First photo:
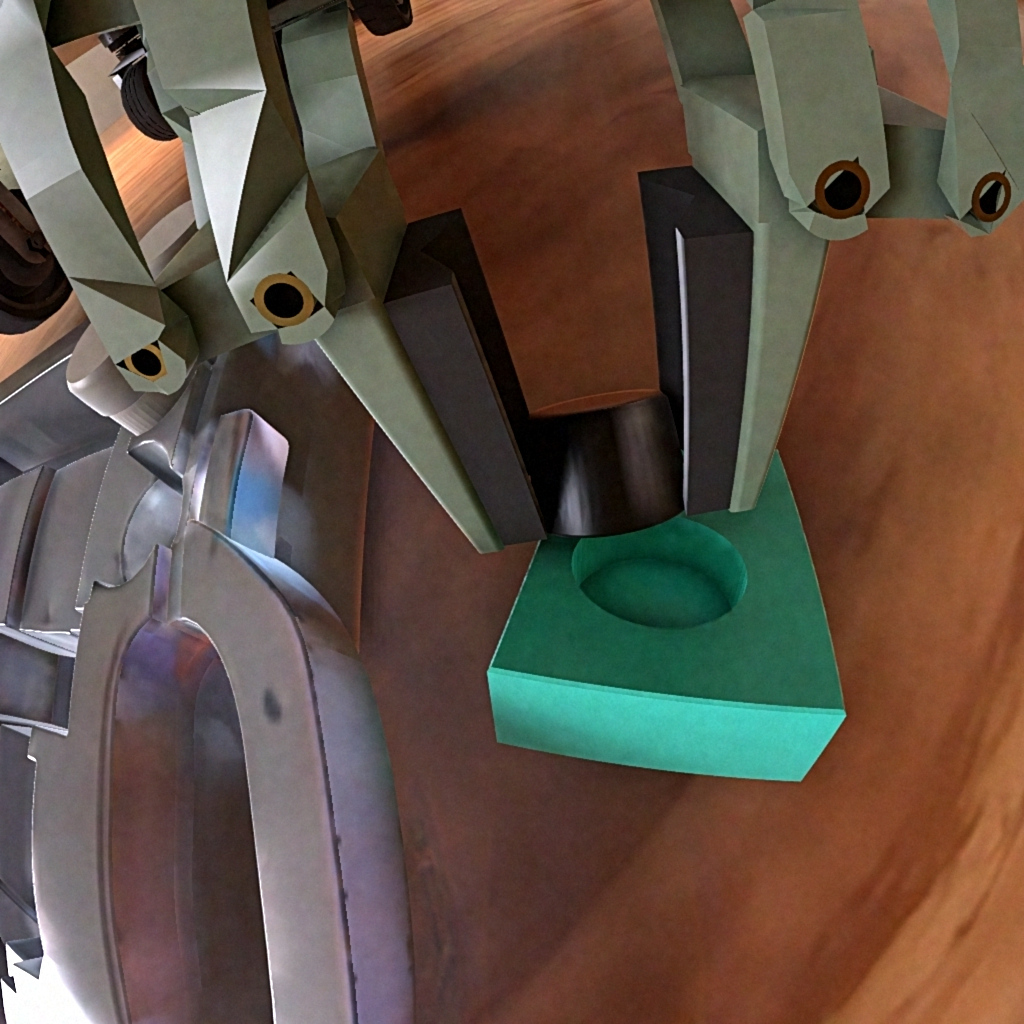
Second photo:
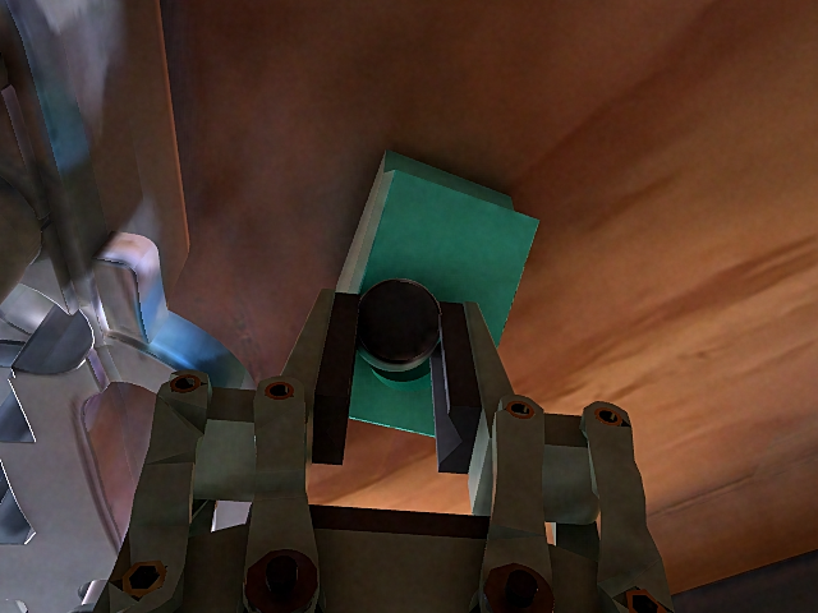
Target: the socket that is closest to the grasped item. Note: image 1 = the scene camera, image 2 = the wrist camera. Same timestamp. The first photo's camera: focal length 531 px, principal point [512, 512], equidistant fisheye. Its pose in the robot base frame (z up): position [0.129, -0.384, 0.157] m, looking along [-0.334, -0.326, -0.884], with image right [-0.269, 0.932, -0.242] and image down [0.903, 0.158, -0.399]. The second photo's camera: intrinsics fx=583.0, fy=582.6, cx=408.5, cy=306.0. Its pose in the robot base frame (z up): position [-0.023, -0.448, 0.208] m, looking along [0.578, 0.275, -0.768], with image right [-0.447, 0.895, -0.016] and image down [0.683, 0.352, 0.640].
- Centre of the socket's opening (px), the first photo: [660, 563]
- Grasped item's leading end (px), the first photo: [613, 507]
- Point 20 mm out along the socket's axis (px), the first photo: [673, 465]
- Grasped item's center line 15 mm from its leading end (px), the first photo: [599, 427]
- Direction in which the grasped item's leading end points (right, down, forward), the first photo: [0.21, 0.93, 0.29]
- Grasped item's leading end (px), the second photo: [395, 326]
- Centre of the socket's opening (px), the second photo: [412, 346]
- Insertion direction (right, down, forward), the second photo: [-0.23, -0.16, 0.96]
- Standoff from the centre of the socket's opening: 7 mm
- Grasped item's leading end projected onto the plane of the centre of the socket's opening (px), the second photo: [391, 322]
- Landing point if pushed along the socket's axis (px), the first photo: [611, 538]
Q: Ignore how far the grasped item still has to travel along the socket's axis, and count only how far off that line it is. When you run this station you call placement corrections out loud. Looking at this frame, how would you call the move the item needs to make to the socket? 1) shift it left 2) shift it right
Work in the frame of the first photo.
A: 2
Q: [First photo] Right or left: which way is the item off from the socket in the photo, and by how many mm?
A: Left, 10 mm
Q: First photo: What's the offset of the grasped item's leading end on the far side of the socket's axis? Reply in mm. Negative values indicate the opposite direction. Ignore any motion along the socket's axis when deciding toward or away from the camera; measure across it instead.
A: 6
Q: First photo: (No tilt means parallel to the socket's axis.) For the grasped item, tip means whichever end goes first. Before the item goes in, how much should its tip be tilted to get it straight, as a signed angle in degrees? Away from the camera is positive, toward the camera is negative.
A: +13.8°
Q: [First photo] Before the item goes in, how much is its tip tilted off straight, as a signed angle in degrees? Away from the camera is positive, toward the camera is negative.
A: -13.8°
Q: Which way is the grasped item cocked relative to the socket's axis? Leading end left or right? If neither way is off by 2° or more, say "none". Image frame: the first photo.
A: Right
